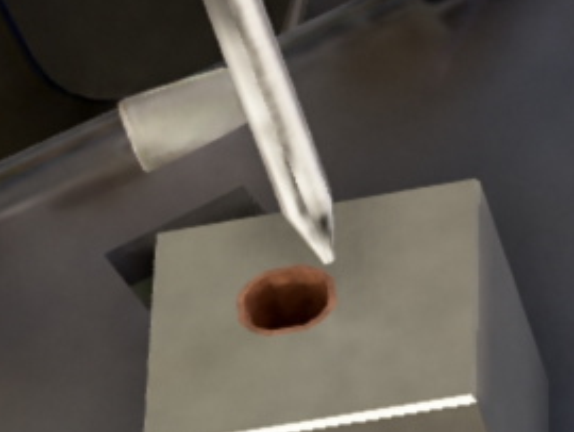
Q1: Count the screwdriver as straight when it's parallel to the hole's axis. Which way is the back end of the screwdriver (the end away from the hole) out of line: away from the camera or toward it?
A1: Away from the camera
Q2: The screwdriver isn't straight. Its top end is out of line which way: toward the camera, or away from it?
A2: away
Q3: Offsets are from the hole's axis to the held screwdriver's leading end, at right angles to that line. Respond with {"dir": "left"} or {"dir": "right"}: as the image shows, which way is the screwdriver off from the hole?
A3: {"dir": "right"}
